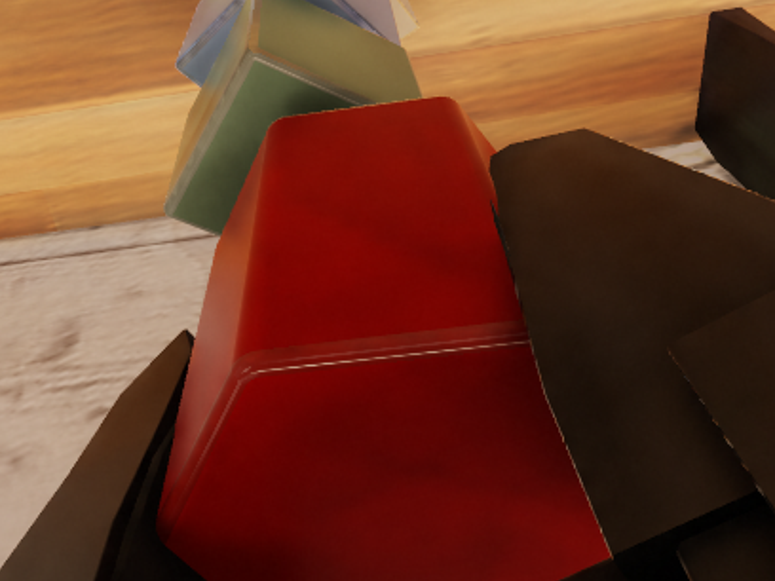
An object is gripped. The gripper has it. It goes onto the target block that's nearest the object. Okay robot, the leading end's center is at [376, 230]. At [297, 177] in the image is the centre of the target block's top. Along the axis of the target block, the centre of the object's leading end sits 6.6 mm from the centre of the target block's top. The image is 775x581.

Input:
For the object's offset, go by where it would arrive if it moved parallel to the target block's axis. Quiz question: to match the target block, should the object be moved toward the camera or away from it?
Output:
Toward it
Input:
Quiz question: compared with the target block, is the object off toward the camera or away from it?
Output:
Away from it
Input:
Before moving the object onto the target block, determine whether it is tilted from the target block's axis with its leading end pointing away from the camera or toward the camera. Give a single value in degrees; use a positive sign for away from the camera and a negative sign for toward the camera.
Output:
3
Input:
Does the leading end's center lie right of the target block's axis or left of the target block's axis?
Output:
Right
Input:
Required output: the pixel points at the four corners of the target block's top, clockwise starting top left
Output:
[248, 45], [443, 134], [338, 288], [158, 218]
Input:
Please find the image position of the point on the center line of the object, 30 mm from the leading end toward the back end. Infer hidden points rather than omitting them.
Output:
[409, 422]
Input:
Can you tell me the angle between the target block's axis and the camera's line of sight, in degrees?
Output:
34°
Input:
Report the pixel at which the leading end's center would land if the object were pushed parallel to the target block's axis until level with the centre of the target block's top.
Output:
[370, 201]
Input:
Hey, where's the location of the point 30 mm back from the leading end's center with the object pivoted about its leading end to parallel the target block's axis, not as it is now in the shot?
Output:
[417, 435]
